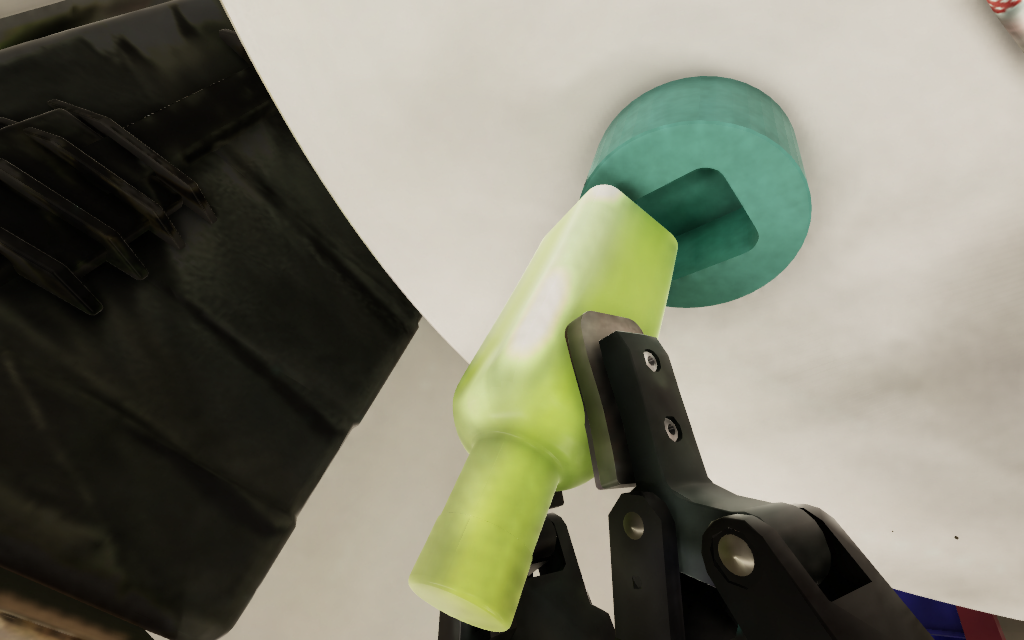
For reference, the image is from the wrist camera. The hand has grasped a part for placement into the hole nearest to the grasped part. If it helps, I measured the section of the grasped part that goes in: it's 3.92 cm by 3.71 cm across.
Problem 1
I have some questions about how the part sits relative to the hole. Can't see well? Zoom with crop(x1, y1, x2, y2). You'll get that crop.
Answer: crop(260, 20, 880, 640)
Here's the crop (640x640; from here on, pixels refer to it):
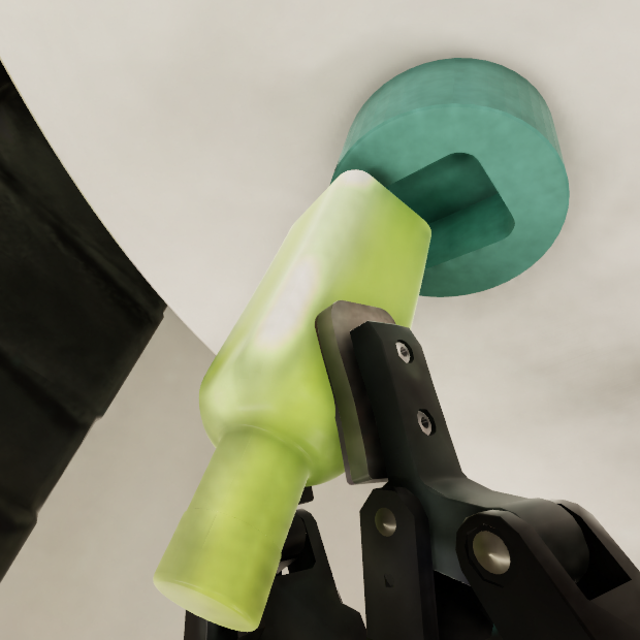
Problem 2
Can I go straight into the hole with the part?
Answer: No. Tilt the part's rear end 3.5° right and 2.2° to the far side, pivoting on its leading end. Turn it 15.7° clockwise, as seen from its rear end. Move the part 25.2 mm right and 1.6 mm to the near side. Then slide it straight in.
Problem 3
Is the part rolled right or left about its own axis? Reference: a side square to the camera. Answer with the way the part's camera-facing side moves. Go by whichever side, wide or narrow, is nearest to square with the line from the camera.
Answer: Right
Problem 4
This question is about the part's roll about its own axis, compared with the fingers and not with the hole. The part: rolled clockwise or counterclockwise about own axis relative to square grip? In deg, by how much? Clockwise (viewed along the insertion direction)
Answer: Counterclockwise, 4.2°
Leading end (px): [357, 232]
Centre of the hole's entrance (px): [437, 216]
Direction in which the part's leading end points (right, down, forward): [0.35, -0.66, 0.66]
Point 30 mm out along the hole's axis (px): [432, 273]
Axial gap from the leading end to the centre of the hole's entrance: 12.1 mm
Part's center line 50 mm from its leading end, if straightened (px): [329, 341]
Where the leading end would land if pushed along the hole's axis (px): [362, 212]
